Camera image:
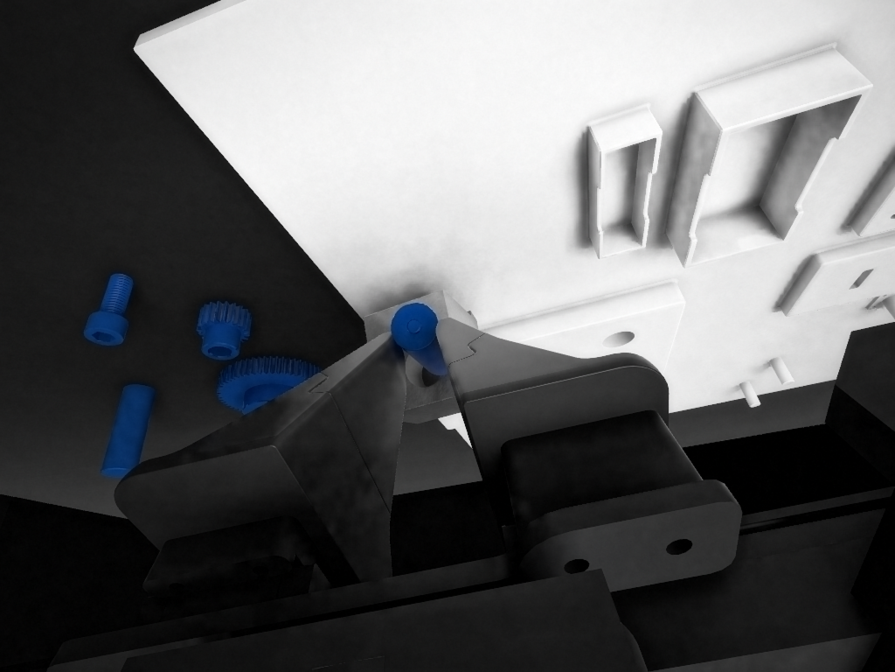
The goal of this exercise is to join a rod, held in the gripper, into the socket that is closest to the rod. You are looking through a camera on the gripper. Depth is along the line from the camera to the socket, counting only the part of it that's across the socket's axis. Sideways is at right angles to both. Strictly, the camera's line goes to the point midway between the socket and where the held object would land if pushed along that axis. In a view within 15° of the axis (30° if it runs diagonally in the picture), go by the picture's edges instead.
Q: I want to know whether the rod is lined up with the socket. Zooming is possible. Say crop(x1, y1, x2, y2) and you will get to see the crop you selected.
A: crop(330, 290, 510, 470)
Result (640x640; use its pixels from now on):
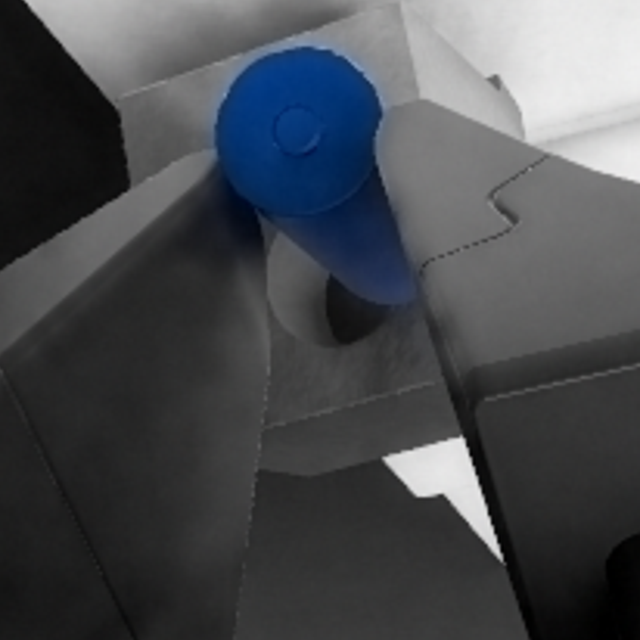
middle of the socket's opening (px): (334, 270)

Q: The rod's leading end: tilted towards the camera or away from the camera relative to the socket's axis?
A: away

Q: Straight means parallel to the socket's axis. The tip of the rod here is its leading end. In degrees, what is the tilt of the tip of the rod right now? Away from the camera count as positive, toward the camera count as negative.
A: +11°
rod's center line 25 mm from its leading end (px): (352, 193)
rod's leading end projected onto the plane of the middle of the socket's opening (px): (396, 243)
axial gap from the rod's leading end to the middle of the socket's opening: 1.6 mm
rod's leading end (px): (391, 240)

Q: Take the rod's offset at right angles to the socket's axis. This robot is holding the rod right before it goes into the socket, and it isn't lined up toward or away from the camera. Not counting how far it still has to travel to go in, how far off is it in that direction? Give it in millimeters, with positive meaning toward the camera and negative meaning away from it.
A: +5.4 mm

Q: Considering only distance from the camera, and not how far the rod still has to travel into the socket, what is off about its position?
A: It is too close to the camera

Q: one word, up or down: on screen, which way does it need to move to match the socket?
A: down

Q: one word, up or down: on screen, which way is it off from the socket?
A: up
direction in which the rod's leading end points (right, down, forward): [0.14, 0.23, 0.96]
